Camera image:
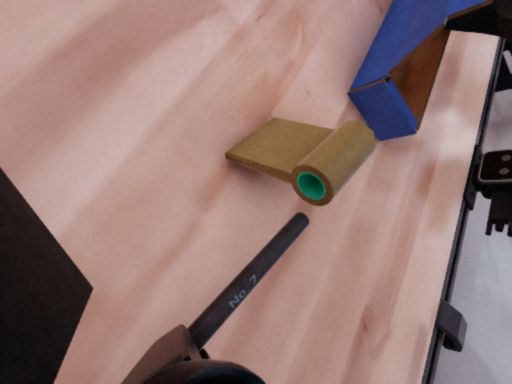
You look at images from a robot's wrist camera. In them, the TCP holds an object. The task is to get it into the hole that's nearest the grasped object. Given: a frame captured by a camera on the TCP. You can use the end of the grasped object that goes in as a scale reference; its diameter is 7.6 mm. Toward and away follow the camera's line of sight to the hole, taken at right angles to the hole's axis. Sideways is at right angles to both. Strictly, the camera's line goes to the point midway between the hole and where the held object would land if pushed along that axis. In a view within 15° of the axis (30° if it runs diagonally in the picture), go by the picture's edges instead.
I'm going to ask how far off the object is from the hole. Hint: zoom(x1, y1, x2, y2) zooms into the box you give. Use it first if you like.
zoom(240, 160, 370, 290)
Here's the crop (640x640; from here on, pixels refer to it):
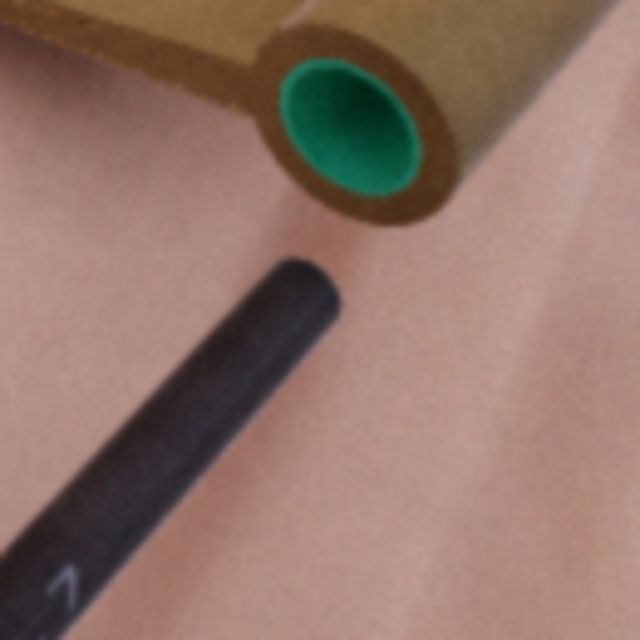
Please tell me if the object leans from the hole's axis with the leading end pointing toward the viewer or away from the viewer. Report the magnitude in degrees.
5° toward
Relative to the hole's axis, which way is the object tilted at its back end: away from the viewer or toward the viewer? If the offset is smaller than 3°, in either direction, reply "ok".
Away
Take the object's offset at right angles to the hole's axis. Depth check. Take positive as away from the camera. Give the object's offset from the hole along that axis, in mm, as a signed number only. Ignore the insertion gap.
+7
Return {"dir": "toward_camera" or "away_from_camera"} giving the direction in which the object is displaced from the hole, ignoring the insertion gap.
{"dir": "away_from_camera"}
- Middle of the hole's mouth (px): (349, 128)
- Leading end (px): (318, 278)
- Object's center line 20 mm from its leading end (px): (173, 438)
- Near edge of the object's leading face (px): (334, 262)
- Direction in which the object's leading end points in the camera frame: [0.63, -0.59, 0.50]
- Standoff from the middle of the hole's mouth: 8 mm
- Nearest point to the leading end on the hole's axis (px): (296, 183)
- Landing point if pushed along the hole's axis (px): (368, 222)
